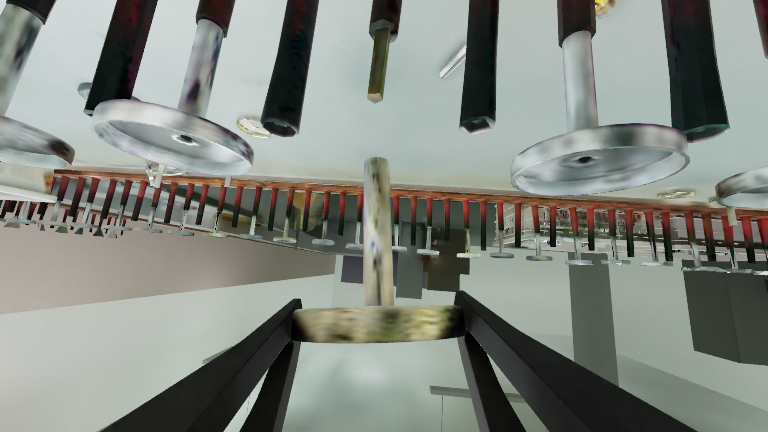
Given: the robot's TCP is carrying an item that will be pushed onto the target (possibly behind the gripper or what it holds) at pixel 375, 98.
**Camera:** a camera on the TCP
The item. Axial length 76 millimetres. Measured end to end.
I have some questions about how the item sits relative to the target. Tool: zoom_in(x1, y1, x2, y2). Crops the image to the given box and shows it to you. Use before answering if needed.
zoom_in(290, 50, 490, 250)
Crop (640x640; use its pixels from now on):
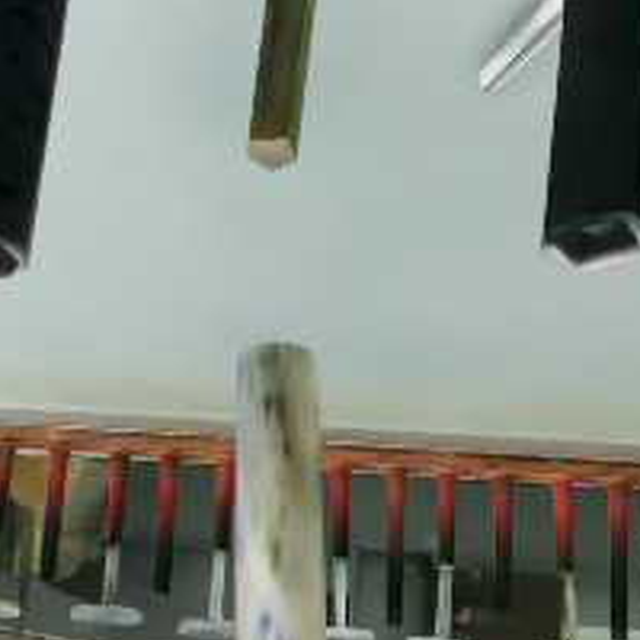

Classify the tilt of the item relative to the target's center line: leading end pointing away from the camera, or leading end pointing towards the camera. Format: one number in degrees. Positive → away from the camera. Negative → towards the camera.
10

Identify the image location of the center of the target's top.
[272, 156]

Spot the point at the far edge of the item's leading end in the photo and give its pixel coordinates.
[275, 385]

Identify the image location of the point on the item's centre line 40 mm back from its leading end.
[280, 619]

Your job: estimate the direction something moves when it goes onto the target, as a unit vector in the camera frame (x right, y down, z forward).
[0.07, -0.98, 0.19]

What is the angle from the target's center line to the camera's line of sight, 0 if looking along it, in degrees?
55°

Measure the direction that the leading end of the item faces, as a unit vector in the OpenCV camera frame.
[-0.02, -0.94, 0.35]

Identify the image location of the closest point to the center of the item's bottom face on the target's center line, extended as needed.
[254, 362]

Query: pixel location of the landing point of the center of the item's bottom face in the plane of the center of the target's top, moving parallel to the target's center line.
[294, 158]
